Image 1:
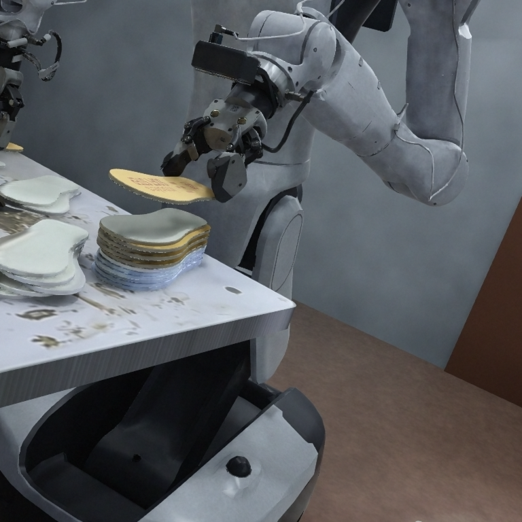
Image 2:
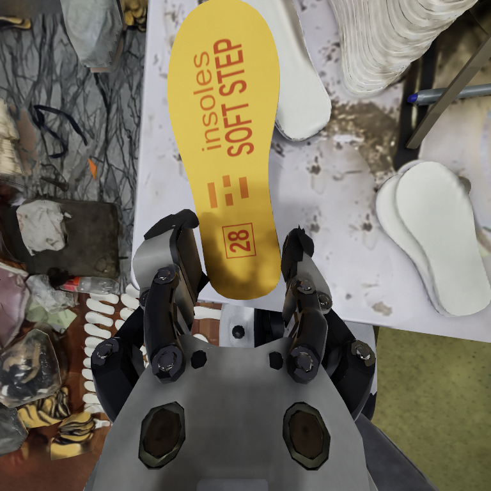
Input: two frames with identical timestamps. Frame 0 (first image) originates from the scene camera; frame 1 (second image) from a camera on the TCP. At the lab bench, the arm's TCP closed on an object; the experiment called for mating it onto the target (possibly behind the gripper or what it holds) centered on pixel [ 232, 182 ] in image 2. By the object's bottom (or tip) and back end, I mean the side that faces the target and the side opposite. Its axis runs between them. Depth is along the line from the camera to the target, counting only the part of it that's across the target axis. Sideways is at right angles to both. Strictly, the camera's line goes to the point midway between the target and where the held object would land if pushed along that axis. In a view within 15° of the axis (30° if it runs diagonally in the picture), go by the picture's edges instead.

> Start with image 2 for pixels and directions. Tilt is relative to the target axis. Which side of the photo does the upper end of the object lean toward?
The left.
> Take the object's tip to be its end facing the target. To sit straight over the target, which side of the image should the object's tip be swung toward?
Left
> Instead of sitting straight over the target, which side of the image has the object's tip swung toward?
Right
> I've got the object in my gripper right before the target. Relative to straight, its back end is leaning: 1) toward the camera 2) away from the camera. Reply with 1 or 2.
1
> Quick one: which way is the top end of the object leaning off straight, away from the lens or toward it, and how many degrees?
Toward the lens, 1.5°
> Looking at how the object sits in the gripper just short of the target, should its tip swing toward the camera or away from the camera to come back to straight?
Its tip should swing 1.5° toward the camera.
